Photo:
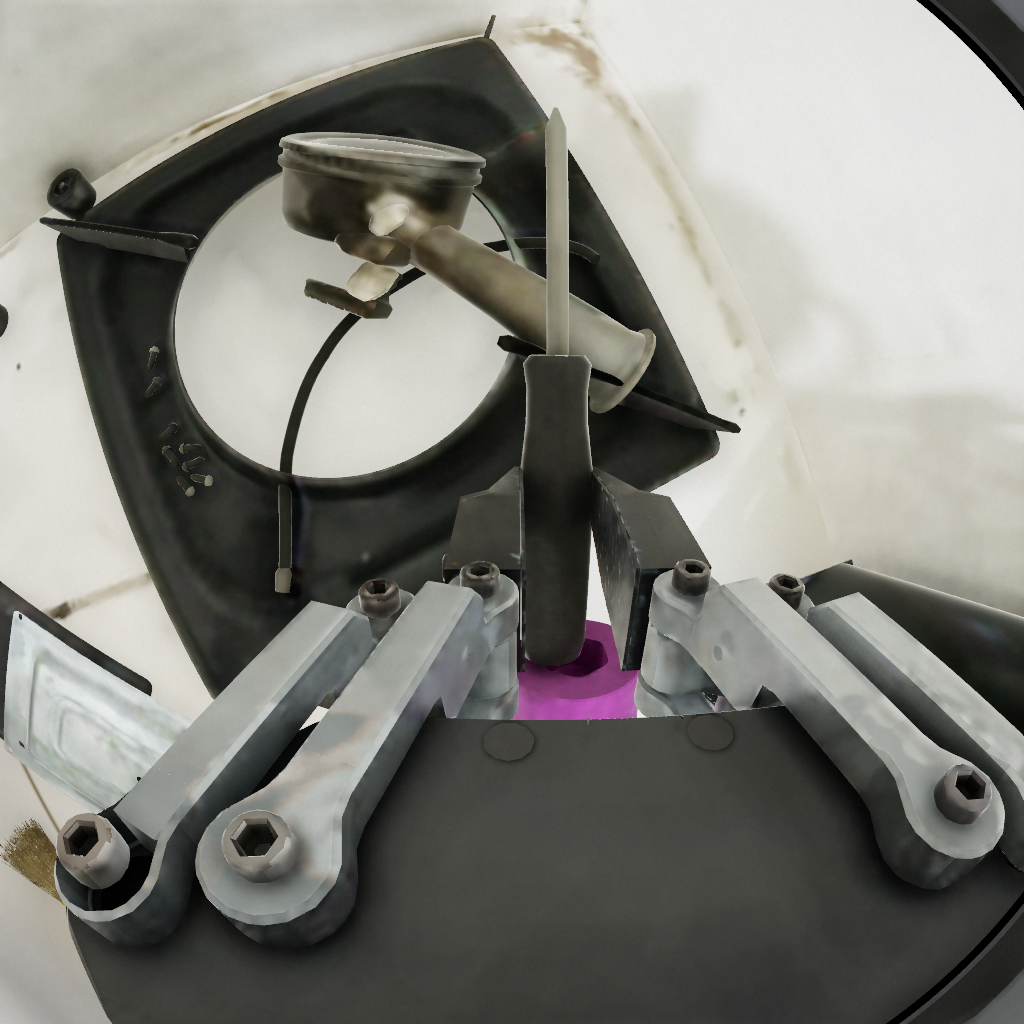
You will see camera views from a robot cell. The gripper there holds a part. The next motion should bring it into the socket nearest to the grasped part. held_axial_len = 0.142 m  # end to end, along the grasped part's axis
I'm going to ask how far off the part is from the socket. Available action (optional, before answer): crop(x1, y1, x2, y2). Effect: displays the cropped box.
crop(410, 390, 710, 690)
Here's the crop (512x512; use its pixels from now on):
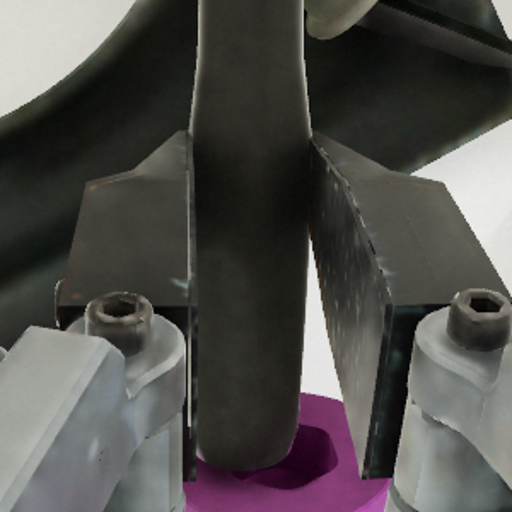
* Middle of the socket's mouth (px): (281, 453)
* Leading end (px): (240, 450)
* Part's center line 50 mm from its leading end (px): (249, 152)
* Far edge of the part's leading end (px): (240, 424)
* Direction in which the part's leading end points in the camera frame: [0.00, 0.95, 0.31]
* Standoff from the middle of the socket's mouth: 1 mm
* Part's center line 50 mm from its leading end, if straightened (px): (229, 159)

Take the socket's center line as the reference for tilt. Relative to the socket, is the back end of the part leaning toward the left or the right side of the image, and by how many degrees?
Toward the right side, 3 degrees

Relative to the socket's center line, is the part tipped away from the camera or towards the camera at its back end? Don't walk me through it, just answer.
Away

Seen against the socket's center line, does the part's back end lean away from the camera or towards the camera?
Away

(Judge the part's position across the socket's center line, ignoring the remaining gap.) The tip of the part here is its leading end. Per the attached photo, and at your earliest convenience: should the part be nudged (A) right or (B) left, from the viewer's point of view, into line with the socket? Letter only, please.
A
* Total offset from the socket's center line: 7 mm
